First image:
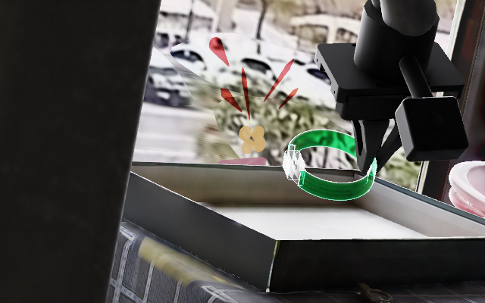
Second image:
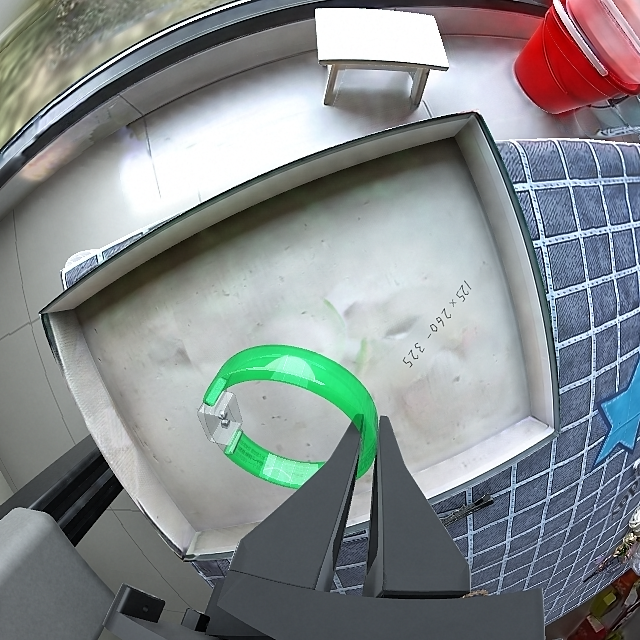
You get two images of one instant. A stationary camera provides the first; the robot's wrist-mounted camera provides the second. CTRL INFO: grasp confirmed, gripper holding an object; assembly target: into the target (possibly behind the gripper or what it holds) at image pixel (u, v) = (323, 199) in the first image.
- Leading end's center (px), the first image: [329, 171]
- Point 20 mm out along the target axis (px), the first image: [328, 176]
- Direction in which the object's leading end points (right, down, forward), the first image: [-0.12, 0.81, 0.57]
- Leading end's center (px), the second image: [293, 417]
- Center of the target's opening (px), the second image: [300, 392]
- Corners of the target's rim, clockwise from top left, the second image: [39, 313], [476, 112], [561, 432], [183, 560]
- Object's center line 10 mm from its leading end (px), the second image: [287, 434]
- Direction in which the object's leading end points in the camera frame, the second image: [0.18, -0.52, 0.83]
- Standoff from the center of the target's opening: 24.2 mm
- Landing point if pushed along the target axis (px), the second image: [297, 395]
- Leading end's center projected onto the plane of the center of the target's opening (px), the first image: [323, 200]

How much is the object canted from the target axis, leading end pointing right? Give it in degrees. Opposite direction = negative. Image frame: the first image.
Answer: 0

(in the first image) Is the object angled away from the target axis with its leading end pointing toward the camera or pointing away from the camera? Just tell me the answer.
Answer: Away

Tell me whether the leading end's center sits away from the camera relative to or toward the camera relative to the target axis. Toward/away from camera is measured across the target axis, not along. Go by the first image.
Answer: Toward

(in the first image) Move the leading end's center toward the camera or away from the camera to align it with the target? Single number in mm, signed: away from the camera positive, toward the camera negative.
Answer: 2.4
